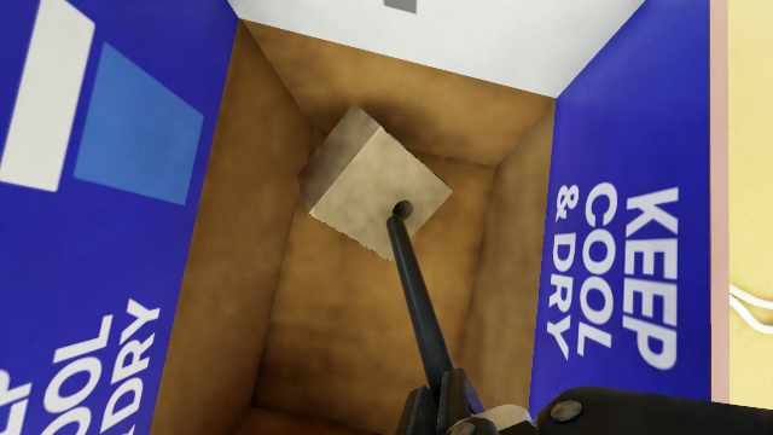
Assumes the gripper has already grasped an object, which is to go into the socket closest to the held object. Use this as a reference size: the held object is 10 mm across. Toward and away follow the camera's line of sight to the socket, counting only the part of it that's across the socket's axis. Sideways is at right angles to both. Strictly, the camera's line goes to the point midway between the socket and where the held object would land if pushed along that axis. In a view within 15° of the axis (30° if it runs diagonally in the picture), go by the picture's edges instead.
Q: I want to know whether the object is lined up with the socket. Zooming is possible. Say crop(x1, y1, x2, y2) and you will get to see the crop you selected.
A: crop(330, 170, 460, 300)
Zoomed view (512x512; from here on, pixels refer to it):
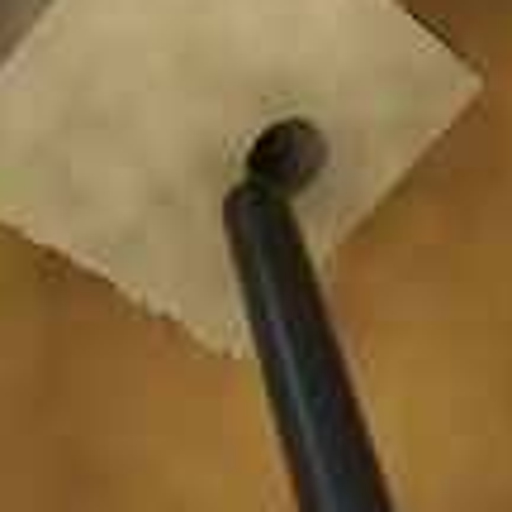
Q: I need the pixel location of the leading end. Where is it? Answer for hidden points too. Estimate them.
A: (253, 200)
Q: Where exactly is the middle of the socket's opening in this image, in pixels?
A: (287, 158)
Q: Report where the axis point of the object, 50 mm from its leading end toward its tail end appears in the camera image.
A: (334, 470)
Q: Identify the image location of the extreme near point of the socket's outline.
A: (265, 129)
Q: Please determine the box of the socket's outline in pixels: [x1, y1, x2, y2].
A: [245, 118, 328, 197]
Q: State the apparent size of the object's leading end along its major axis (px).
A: 67 px
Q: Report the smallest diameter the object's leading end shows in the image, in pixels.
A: 54 px
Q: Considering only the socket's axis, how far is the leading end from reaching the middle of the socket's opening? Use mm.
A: 8 mm
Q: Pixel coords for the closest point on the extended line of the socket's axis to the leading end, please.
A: (308, 185)
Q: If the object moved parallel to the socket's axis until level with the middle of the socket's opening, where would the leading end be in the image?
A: (233, 172)
